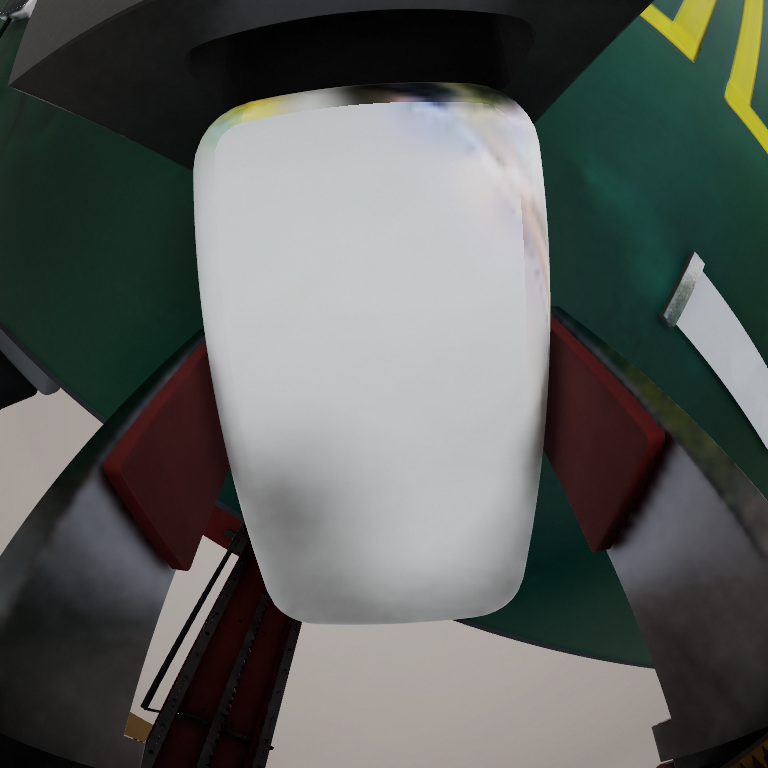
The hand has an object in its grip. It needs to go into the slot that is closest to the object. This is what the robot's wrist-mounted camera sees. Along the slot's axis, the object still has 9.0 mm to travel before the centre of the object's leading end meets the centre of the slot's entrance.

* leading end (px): (362, 107)
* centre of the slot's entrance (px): (360, 60)
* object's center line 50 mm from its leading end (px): (378, 346)
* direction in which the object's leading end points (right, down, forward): [-0.07, -0.96, -0.27]
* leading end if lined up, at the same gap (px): (362, 95)

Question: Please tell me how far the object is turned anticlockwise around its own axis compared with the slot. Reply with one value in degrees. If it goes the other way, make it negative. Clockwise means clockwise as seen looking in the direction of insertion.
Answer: -1

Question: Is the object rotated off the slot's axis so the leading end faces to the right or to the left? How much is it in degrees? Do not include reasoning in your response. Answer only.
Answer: 0°

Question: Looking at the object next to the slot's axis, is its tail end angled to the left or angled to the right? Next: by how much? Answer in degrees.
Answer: 0°

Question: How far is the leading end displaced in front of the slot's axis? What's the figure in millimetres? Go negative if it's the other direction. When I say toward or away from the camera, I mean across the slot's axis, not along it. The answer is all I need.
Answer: -5

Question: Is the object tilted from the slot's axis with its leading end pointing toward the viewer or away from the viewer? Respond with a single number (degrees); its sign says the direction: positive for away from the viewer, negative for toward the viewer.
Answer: -1
